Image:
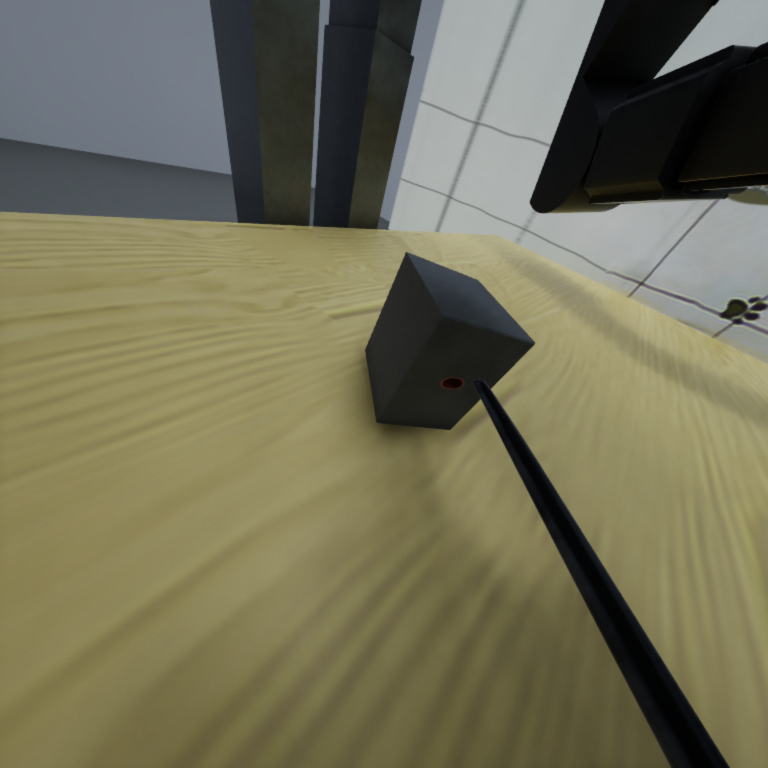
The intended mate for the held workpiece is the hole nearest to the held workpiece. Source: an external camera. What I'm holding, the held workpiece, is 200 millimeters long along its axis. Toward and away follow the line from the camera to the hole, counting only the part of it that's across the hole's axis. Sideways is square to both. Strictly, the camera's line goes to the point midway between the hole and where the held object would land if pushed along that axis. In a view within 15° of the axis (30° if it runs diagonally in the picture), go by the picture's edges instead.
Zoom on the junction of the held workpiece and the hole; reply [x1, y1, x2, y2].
[370, 320, 590, 540]
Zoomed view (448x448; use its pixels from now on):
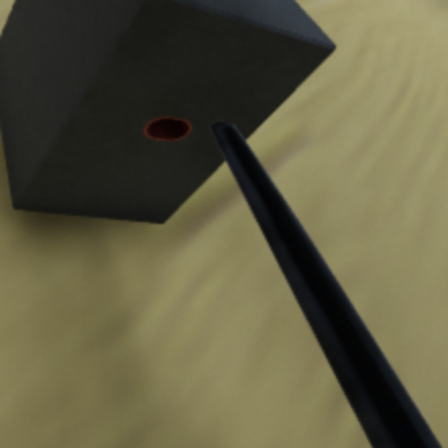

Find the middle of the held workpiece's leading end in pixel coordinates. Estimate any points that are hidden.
(220, 123)

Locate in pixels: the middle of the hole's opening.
(168, 129)

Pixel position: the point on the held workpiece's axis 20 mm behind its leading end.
(288, 243)

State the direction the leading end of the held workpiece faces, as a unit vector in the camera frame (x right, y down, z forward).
[-0.12, -0.70, 0.71]

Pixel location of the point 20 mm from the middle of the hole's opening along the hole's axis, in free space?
(219, 238)

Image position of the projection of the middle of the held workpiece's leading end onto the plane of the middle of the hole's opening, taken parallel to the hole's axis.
(205, 96)

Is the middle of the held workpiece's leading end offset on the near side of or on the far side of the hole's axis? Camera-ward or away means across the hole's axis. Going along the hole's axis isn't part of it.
near side

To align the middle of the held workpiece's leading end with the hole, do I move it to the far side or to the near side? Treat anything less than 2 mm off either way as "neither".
far side

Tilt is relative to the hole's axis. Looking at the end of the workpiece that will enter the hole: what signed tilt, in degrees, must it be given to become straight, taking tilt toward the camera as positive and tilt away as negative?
3°
